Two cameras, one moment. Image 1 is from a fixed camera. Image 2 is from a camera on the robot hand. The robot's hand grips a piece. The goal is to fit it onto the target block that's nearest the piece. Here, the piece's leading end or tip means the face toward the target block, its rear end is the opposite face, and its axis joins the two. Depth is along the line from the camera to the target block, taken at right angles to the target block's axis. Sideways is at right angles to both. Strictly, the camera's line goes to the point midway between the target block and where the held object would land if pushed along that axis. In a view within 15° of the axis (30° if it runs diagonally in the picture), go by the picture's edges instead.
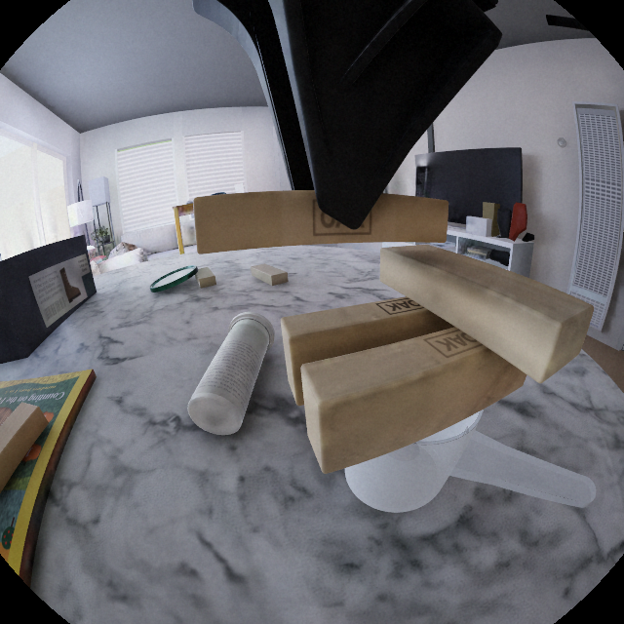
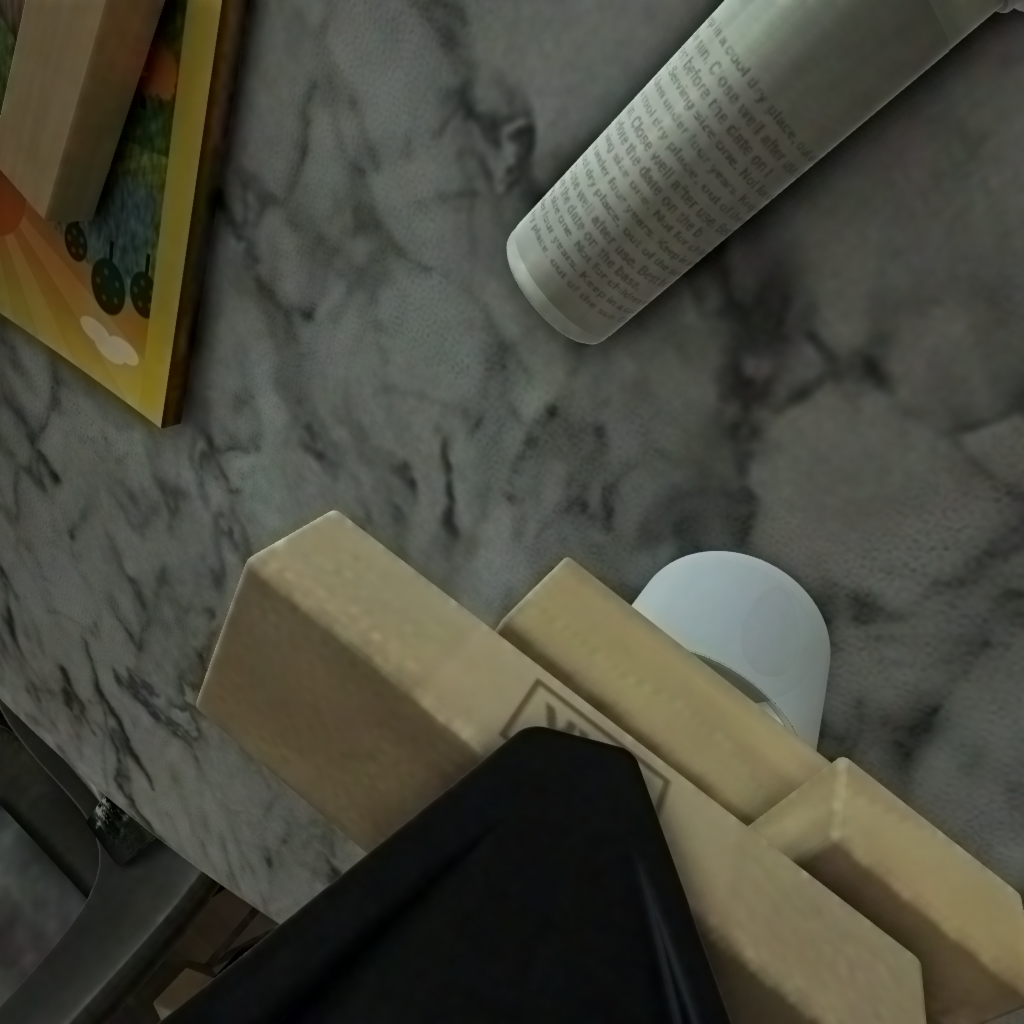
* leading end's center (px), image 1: [327, 238]
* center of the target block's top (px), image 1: [355, 313]
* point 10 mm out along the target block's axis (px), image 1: [355, 281]
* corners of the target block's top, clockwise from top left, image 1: [279, 316], [402, 295], [428, 311], [288, 338]
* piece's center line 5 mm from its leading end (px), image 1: [327, 222]
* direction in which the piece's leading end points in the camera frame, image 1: [0.02, 0.93, 0.37]
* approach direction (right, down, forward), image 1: [0.06, 0.92, 0.40]
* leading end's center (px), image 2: [553, 777]
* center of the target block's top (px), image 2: [596, 742]
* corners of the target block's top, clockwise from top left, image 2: [503, 615], [752, 820], [689, 869], [462, 675]
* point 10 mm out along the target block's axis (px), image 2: [570, 787]
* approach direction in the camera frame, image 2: [0.45, -0.34, 0.82]
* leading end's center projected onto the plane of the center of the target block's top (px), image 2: [615, 678]
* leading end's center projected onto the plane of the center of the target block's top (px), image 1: [330, 302]
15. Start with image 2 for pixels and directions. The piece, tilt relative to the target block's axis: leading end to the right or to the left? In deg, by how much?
3° left
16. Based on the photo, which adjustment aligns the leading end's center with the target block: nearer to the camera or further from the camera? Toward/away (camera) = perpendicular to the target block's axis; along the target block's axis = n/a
further
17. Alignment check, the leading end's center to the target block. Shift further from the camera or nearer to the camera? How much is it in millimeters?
11.9 mm further
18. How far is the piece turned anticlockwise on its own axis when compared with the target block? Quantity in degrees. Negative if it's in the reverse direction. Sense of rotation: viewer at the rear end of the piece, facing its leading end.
0
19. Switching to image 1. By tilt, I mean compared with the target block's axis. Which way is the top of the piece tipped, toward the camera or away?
away
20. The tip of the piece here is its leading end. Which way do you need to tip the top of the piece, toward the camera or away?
toward
